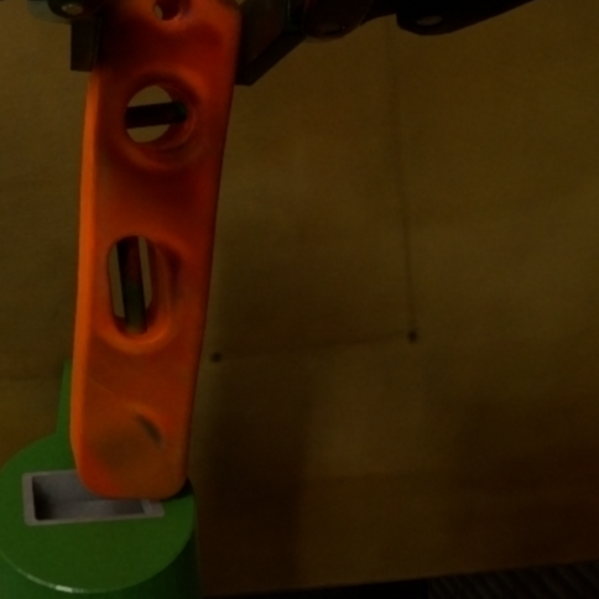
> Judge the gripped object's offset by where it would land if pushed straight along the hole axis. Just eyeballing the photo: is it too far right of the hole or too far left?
It's too far right.
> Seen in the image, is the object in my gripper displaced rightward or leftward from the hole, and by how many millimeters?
Rightward, 12.7 mm
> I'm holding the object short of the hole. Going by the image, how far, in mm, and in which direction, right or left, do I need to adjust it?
12.7 mm, left
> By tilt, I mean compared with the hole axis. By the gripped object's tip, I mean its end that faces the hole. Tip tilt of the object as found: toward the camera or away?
As found, the tip is tilted 2° away from the camera.
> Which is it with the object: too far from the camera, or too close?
Too far from the camera, 2.0 mm.
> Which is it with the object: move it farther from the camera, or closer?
Move it closer to the camera, 2.0 mm.
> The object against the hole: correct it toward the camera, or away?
toward the camera
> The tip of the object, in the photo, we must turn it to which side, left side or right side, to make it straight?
right
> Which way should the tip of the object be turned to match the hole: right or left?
Right
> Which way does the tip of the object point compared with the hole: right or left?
Left
